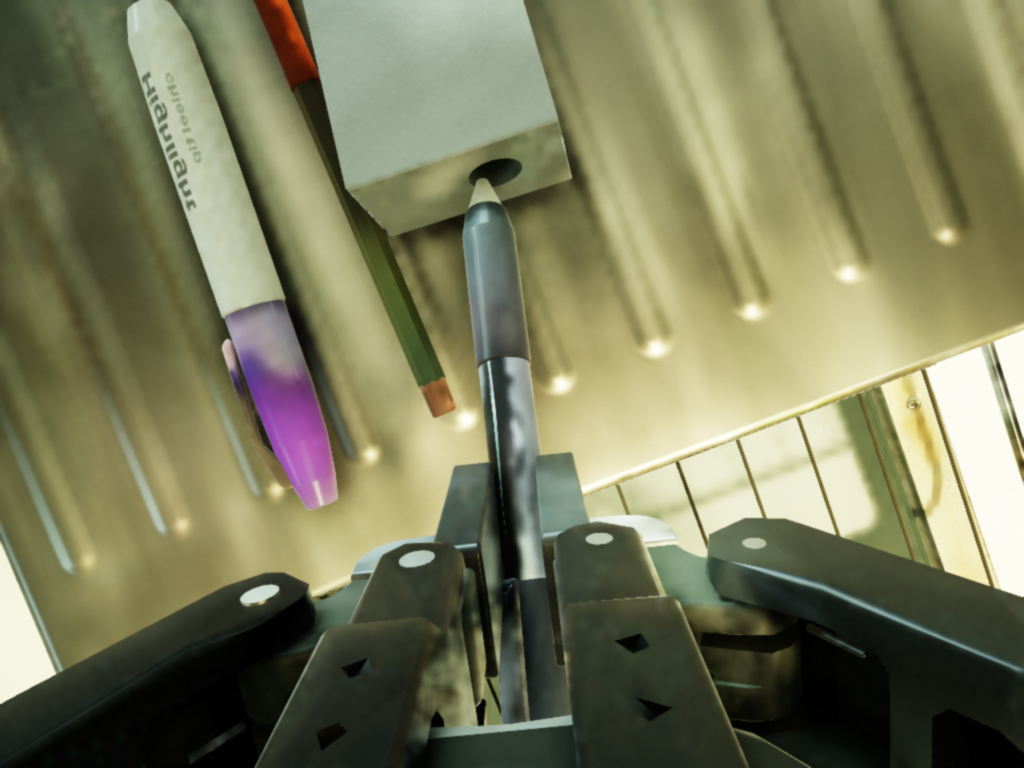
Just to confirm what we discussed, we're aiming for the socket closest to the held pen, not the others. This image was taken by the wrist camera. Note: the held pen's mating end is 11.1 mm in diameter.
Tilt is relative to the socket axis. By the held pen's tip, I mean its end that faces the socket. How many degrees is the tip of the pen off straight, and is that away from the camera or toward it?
8.5°, away from the camera
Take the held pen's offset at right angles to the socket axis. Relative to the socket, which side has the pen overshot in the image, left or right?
Left
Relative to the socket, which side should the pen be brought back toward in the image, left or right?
Right
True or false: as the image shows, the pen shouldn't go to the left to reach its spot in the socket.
True
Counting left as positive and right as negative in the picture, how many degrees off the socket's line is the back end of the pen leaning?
7.0°
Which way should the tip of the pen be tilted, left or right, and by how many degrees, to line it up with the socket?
Left, 7.0 degrees
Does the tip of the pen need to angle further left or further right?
Further left
